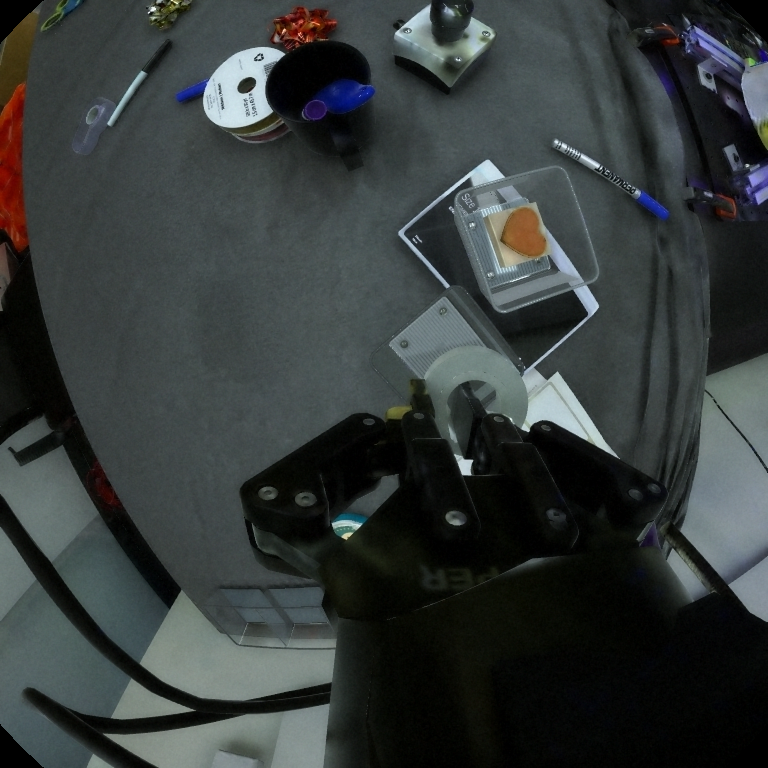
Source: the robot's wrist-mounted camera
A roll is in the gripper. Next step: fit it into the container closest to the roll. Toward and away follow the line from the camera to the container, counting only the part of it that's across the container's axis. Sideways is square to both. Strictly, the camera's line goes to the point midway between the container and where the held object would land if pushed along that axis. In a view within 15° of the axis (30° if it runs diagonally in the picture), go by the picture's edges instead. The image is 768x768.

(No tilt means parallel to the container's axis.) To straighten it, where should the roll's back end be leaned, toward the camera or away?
It should be leaned away from the camera.

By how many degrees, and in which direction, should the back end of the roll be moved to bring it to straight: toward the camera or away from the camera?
5°, away from the camera

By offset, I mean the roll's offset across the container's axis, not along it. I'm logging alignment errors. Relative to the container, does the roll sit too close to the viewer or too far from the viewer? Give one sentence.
It sits too close to the viewer.

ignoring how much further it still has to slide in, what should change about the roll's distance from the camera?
make it farther

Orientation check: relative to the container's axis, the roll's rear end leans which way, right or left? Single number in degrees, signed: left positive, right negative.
+4

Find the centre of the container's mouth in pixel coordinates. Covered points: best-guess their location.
(449, 365)

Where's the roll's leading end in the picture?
(471, 395)

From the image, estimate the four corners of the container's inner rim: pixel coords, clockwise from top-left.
(367, 360), (457, 283), (525, 372), (440, 439)

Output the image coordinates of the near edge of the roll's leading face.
(448, 350)

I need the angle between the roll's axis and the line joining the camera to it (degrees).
18 deg

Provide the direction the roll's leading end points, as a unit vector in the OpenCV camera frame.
[0.15, -0.27, 0.95]

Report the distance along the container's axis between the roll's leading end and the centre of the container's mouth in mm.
Can't tell exactly from this far: probably 82 to 112 mm. A closer look would help.

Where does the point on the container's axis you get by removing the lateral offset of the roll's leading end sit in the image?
(474, 416)

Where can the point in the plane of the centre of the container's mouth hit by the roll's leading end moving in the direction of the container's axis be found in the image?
(446, 351)
